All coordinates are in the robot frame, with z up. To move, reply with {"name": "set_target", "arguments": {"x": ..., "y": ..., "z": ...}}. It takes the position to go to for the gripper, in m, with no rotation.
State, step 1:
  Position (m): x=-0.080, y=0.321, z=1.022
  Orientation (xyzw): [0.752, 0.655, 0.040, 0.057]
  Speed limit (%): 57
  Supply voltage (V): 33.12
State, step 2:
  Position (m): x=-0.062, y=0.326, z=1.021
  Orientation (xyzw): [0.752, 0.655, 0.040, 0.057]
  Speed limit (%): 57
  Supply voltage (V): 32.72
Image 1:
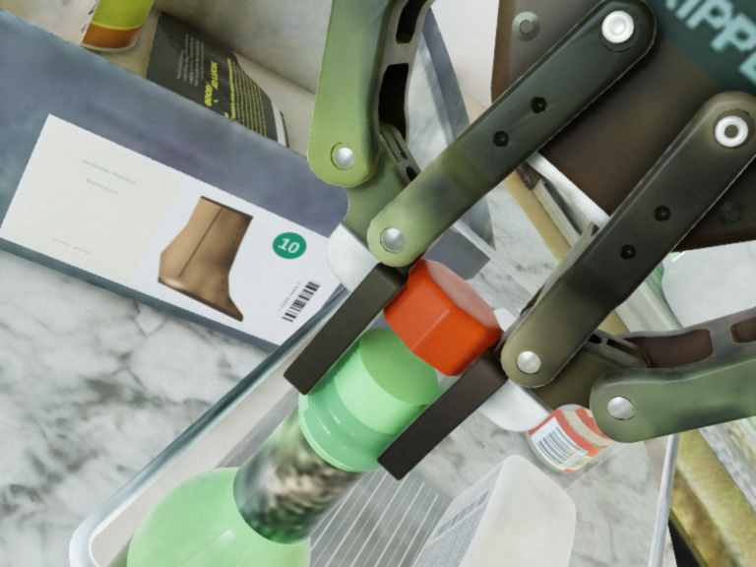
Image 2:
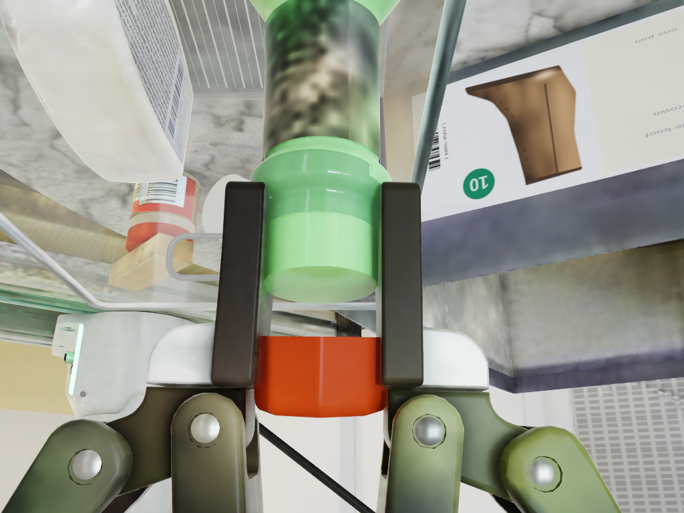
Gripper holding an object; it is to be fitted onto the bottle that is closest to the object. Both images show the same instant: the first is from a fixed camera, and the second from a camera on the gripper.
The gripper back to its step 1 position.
{"name": "set_target", "arguments": {"x": -0.080, "y": 0.321, "z": 1.022}}
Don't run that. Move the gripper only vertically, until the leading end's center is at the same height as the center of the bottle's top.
{"name": "set_target", "arguments": {"x": -0.062, "y": 0.326, "z": 1.011}}
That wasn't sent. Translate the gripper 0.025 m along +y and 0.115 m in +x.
{"name": "set_target", "arguments": {"x": 0.053, "y": 0.351, "z": 1.021}}
